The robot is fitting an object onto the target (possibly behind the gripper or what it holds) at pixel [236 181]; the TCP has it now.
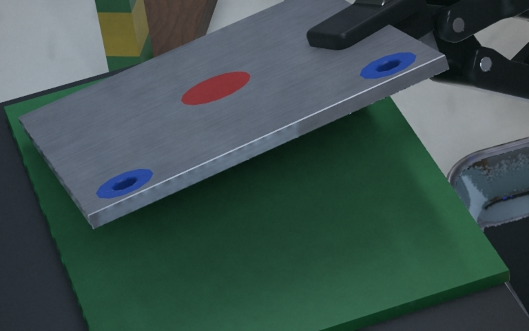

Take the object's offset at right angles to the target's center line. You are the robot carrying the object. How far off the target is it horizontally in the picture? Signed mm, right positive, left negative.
-1.3 mm

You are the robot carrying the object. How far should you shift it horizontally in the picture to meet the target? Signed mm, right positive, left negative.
+1.3 mm

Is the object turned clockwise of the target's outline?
No.

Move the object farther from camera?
No

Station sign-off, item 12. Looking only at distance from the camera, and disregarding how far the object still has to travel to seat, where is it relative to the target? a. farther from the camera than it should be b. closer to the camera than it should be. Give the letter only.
a

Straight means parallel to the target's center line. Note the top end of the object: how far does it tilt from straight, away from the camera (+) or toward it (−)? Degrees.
18°

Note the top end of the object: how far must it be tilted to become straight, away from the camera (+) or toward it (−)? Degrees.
-18°

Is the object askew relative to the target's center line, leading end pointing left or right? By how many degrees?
11° right

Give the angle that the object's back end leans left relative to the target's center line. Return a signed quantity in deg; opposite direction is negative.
11
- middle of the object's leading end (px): (220, 101)
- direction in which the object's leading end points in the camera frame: [0.33, 0.87, 0.36]
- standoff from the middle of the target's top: 32.9 mm
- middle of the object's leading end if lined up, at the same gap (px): (225, 105)
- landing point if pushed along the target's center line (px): (232, 177)
